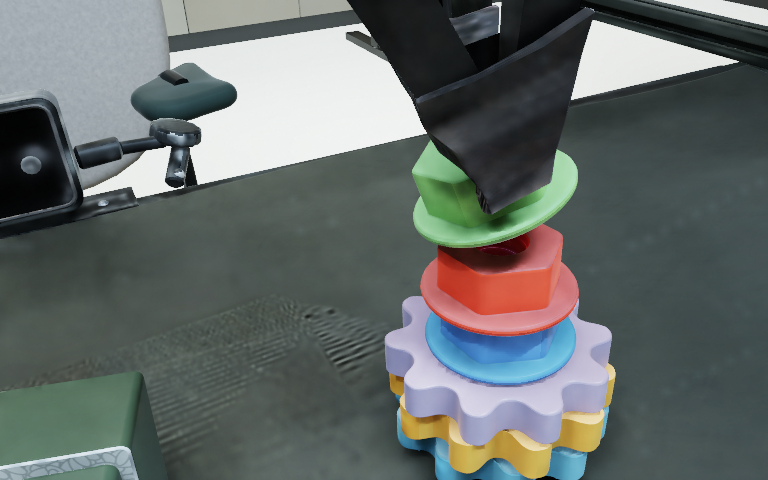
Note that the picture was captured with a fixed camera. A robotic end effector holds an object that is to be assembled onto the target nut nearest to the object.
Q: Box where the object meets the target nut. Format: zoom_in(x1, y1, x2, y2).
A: zoom_in(330, 60, 620, 350)
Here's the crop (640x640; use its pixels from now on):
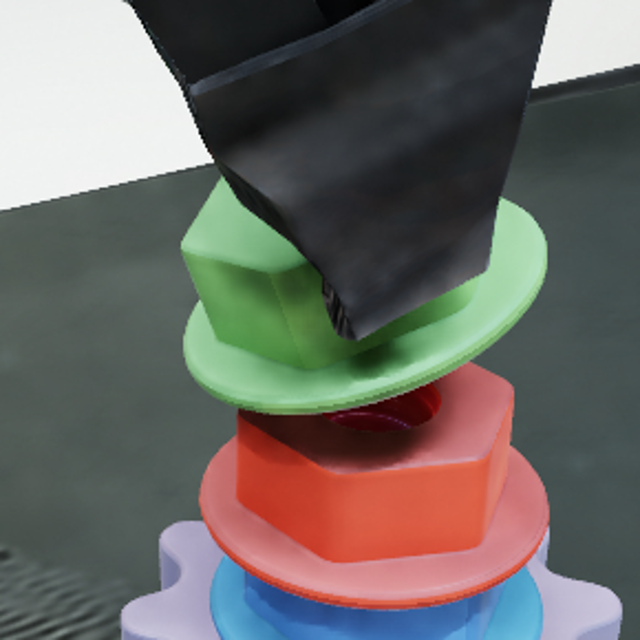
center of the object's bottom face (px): [362, 305]
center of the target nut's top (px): [376, 395]
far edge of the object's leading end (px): [365, 217]
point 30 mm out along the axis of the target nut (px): [396, 98]
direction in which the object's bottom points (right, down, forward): [0.37, 0.79, 0.49]
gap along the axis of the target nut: 10 mm
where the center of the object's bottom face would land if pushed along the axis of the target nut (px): [357, 395]

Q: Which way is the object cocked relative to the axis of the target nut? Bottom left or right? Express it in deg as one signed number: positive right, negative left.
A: 20

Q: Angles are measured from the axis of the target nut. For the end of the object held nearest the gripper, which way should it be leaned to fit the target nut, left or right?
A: right

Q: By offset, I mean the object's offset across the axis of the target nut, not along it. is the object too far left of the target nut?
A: yes

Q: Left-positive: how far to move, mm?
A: -2 mm

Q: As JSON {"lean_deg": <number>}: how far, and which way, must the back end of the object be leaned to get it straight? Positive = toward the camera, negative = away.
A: {"lean_deg": -4}

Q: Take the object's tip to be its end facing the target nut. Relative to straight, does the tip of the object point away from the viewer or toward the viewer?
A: away
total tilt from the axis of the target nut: 20°
